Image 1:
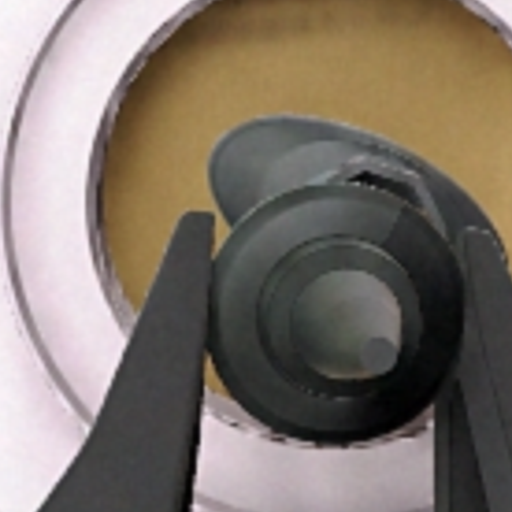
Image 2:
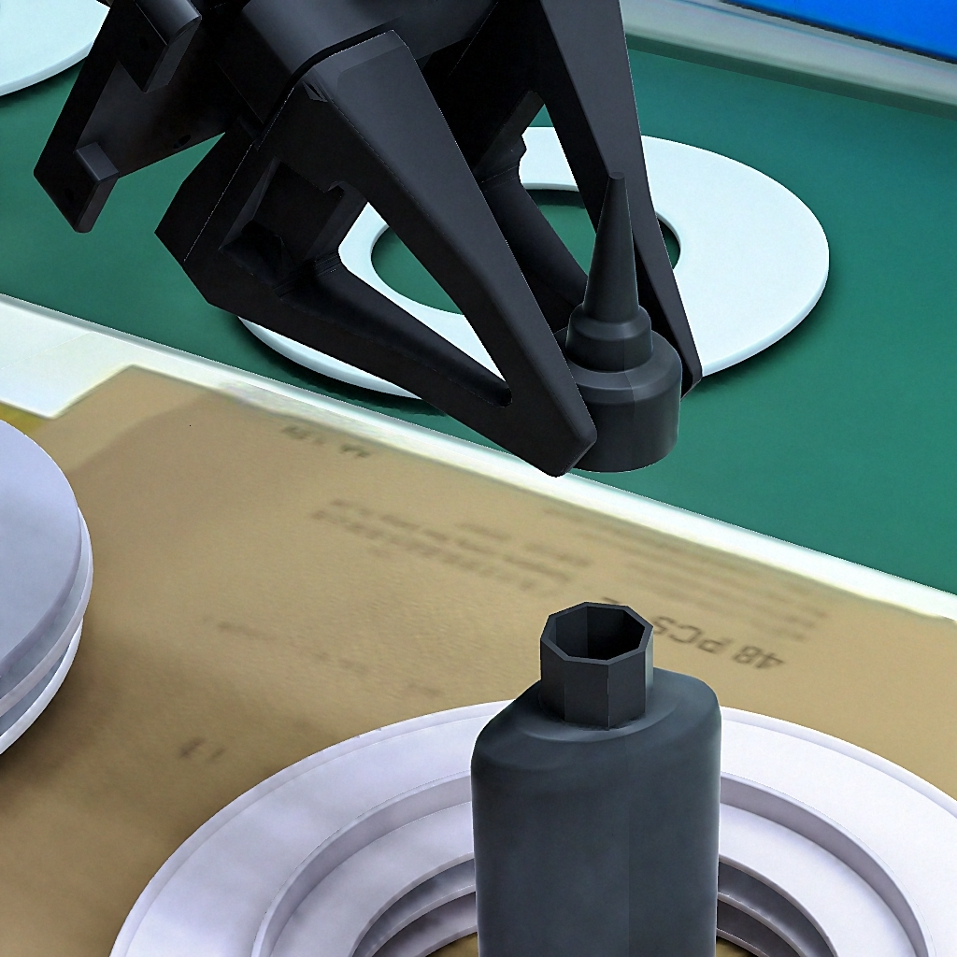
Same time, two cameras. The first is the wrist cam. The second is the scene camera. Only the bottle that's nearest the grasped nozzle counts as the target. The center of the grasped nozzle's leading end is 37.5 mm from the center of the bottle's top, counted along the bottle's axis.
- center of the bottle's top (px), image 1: (370, 236)
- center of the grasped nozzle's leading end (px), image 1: (326, 304)
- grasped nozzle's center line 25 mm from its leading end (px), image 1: (345, 323)
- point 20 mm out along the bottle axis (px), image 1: (382, 252)
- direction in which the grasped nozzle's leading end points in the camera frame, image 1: [-0.08, 0.17, 0.98]
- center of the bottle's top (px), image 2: (597, 632)
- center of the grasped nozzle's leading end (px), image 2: (604, 432)
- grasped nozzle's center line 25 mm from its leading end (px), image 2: (610, 313)
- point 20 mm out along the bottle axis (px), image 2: (596, 540)
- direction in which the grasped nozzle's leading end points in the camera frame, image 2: [-0.01, 0.82, 0.57]
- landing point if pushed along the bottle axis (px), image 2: (606, 607)
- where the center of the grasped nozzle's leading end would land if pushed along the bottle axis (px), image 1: (315, 264)
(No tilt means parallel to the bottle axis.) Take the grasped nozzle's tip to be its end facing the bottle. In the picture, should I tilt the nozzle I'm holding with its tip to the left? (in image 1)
No
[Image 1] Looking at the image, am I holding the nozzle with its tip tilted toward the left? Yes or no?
Yes
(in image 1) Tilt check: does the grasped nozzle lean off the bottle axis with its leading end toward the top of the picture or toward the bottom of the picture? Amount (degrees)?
5° down
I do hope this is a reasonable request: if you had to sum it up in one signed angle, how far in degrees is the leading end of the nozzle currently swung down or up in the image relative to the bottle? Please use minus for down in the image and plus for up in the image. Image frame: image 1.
-5°
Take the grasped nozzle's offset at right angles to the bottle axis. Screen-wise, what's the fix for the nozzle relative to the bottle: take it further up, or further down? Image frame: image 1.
Take it further up on the screen.
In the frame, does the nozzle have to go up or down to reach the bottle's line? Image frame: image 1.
It has to go up in the frame.
